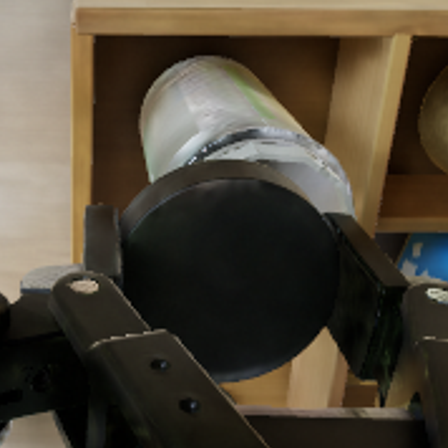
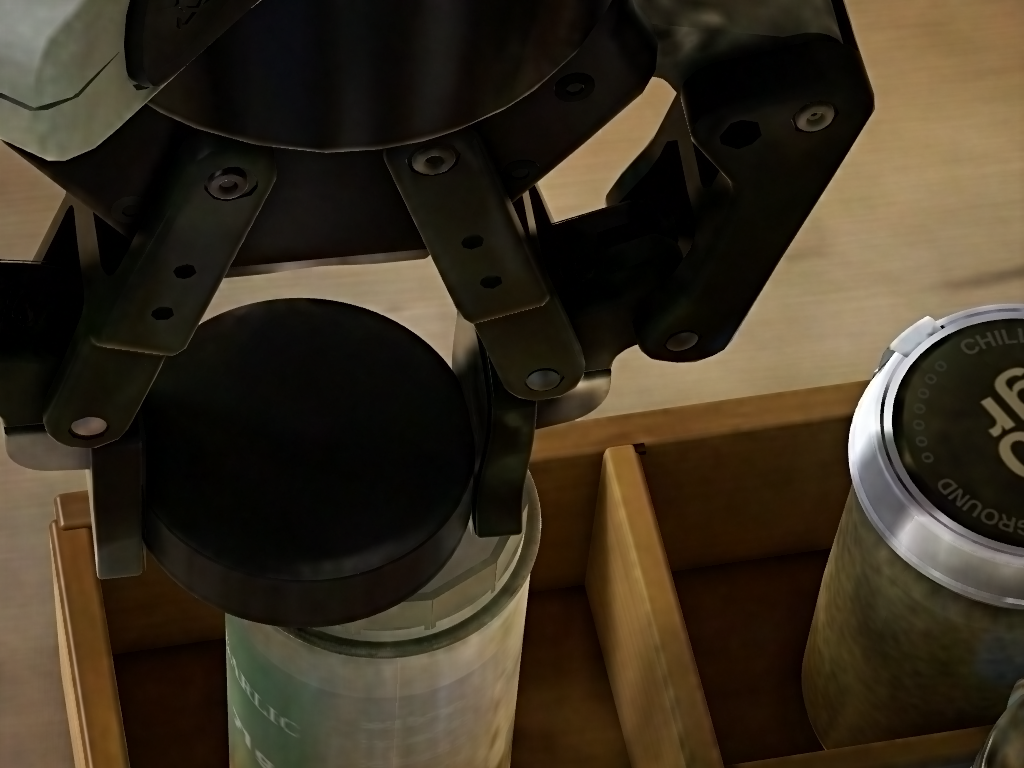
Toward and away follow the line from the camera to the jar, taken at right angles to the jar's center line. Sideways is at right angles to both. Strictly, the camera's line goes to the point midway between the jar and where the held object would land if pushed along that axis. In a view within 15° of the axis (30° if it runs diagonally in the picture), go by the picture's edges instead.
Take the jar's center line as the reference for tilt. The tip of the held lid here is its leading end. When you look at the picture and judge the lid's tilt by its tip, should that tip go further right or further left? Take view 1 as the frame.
The tip should go further right.
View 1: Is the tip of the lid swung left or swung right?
It's swung left.
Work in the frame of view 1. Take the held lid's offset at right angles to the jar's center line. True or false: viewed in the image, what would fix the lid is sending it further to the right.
True
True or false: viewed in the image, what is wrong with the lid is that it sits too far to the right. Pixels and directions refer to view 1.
False
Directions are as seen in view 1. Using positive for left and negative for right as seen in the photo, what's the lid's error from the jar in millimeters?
+12.1 mm
